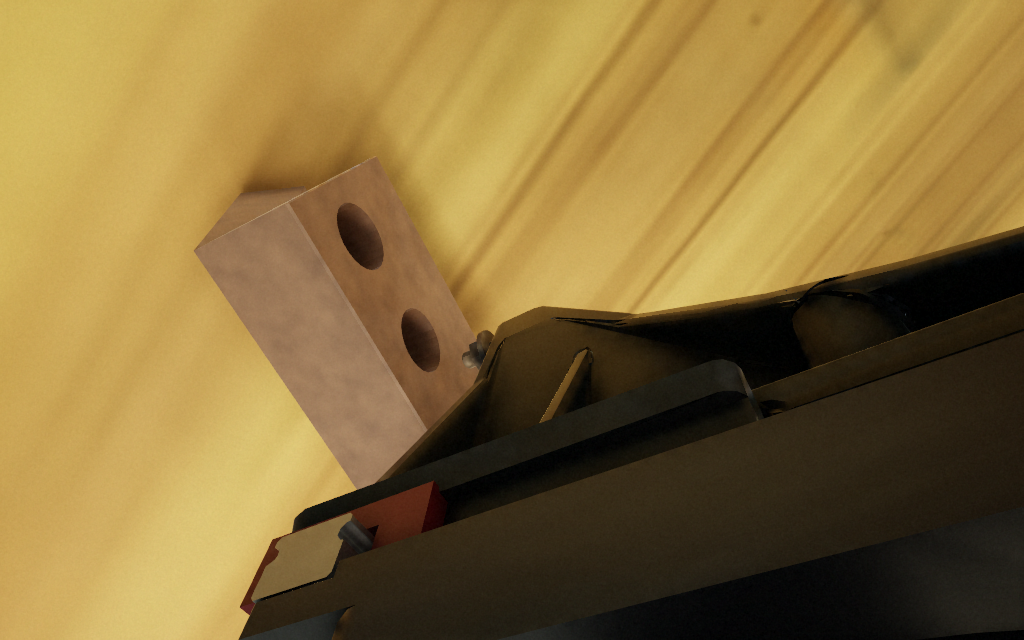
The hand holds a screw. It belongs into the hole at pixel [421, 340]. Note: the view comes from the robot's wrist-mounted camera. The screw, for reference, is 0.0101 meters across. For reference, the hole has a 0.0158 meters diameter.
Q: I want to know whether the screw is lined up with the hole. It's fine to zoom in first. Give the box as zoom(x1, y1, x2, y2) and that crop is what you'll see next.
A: zoom(370, 280, 570, 480)
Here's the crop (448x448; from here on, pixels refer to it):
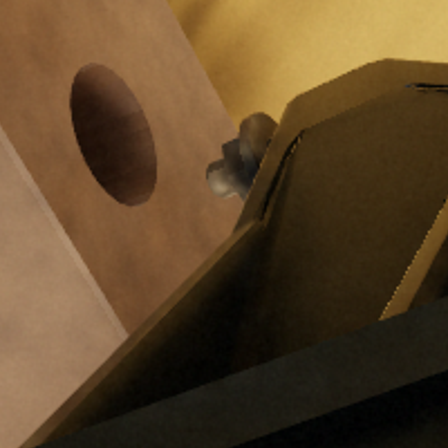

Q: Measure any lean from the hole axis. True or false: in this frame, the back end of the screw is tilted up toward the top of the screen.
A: True

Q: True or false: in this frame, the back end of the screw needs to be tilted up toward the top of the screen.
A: False

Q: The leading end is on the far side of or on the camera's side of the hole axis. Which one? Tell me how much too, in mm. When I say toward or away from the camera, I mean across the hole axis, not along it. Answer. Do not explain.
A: 6.0 mm to the far side

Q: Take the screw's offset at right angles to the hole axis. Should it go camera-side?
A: Yes.

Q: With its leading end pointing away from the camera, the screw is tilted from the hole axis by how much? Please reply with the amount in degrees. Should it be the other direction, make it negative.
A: 1

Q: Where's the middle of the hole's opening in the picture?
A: (115, 134)

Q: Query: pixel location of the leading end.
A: (214, 181)

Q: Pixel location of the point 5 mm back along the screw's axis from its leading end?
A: (253, 165)

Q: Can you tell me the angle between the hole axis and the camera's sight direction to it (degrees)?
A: 61

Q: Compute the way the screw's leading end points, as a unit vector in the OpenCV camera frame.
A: [-0.86, 0.36, 0.36]

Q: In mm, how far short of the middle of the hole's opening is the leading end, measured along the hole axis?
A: 6.1 mm

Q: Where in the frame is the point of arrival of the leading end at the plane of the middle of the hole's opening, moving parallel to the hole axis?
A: (166, 198)
